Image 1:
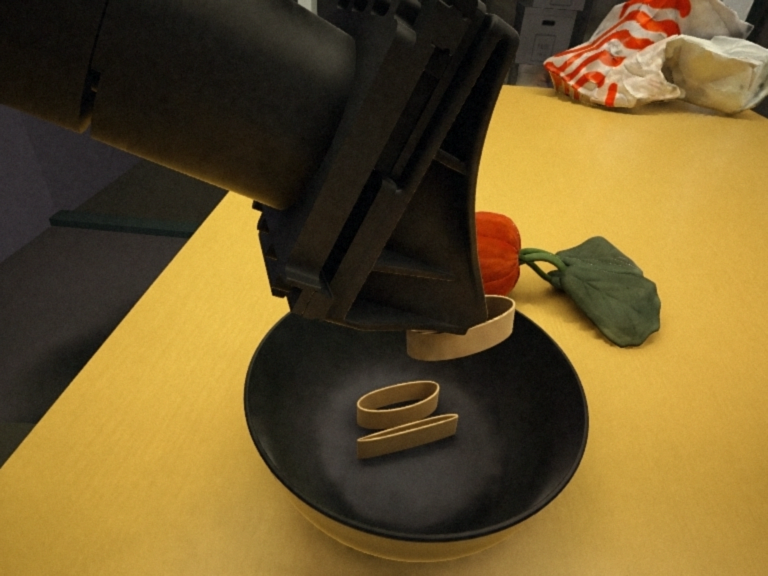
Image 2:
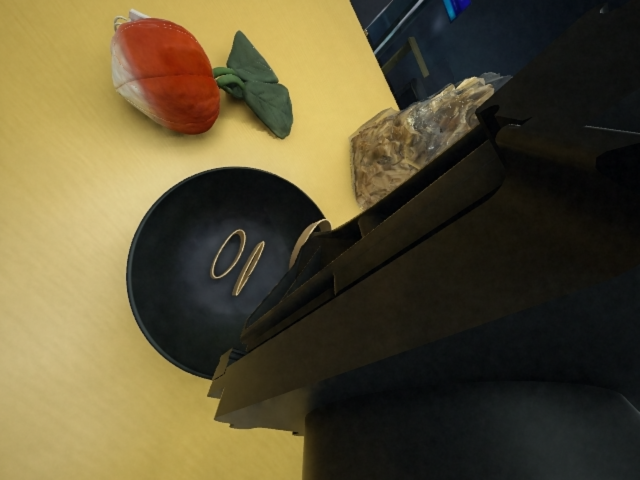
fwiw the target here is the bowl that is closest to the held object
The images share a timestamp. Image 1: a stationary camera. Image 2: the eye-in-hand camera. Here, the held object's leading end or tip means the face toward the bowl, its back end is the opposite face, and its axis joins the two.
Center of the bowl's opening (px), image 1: (416, 371)
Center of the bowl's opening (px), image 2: (268, 262)
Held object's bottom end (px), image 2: (306, 250)
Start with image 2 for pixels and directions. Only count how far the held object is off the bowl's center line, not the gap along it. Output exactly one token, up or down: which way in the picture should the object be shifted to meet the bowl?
down
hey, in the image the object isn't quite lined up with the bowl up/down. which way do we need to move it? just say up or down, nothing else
down
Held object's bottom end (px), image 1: (460, 340)
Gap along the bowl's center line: 0.0298 m
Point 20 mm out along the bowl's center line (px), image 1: (419, 342)
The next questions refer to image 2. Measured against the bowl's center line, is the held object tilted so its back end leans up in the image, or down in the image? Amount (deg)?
1 degree down
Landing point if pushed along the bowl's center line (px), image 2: (287, 255)
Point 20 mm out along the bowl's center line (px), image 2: (279, 259)
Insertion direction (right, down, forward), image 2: [-0.62, 0.19, 0.76]
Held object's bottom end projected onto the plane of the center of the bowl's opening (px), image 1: (451, 385)
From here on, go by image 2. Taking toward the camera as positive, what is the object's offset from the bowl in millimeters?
-19.5 mm
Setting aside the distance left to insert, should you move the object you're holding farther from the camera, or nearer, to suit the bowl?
Nearer
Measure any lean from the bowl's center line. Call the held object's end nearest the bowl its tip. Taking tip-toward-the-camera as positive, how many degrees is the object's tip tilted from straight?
-6 degrees
